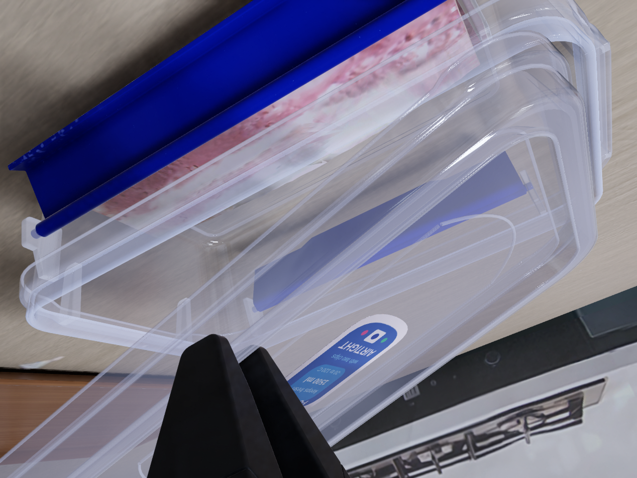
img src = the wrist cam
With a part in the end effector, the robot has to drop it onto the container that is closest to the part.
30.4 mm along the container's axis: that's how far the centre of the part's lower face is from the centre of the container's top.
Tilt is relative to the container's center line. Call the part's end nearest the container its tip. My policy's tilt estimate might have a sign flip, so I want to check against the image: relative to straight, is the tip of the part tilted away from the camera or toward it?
The tip is tilted away from the camera.
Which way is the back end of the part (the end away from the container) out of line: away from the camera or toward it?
Toward it
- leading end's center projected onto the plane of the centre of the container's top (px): [297, 263]
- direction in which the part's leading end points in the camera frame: [-0.47, -0.72, 0.51]
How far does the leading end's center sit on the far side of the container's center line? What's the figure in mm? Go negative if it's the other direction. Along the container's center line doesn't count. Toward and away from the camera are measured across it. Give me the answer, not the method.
-6.2
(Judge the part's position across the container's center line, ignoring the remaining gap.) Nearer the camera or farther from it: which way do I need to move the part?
Farther from it.
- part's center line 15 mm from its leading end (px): [337, 376]
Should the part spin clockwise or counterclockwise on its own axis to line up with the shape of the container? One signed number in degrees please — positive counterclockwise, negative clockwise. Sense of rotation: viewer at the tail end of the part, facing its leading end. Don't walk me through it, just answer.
0
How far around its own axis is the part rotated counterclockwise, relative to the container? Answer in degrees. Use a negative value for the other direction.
0
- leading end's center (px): [317, 339]
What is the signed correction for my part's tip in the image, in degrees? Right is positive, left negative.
15°
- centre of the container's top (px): [334, 260]
